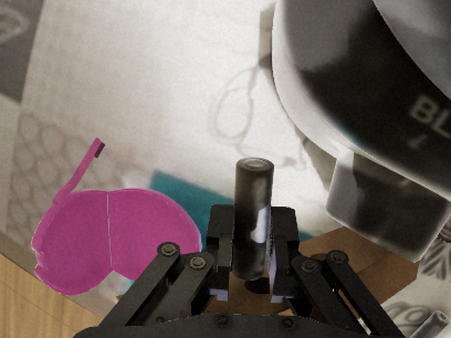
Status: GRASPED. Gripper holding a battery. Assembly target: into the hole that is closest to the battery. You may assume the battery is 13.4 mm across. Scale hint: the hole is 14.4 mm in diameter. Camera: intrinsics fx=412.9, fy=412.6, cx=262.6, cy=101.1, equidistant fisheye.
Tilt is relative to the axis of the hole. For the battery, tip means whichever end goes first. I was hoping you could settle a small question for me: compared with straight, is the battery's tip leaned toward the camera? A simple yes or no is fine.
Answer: No
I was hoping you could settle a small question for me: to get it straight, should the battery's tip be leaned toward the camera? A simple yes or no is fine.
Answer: Yes
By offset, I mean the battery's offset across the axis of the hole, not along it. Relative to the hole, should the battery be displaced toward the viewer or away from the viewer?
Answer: Away from the viewer
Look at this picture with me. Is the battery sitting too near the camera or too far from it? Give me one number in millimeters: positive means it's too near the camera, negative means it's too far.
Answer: +2.3 mm
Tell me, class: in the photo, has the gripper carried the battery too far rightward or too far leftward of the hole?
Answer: It has carried it too far leftward.
